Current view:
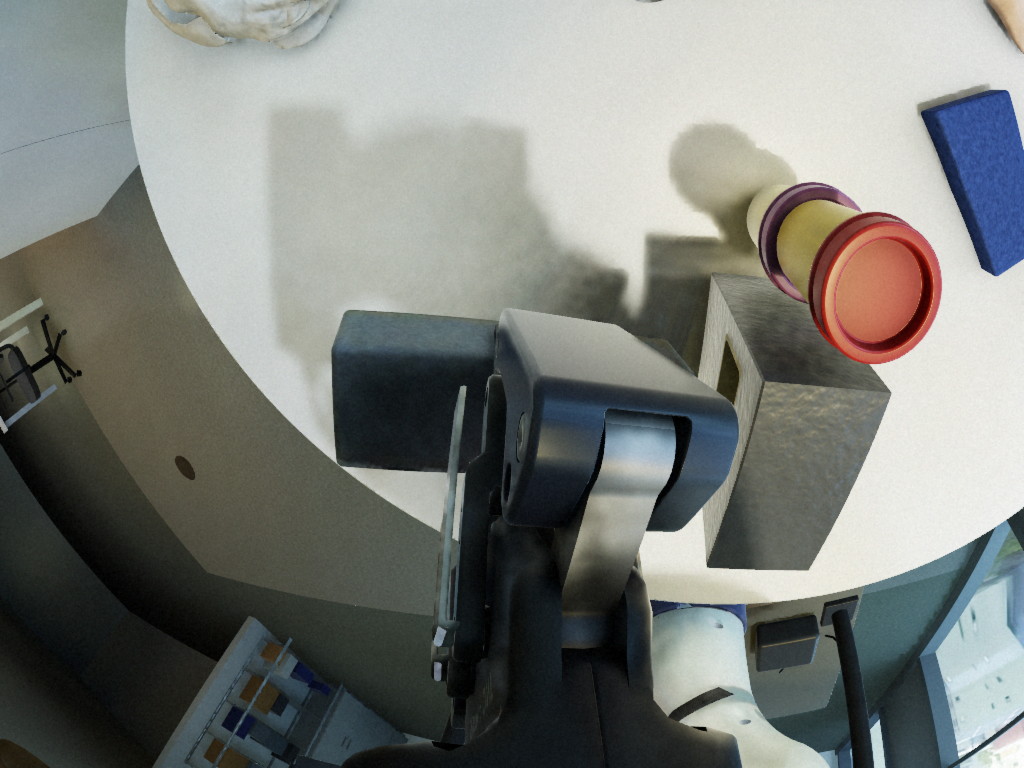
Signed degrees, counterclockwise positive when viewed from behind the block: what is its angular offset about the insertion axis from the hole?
-3
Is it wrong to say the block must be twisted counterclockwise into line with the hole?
No
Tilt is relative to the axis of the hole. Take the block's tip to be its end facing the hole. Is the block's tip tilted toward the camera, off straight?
No.
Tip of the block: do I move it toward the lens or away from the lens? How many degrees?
Toward the lens, 27°
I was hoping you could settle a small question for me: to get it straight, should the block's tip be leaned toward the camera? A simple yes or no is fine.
Yes
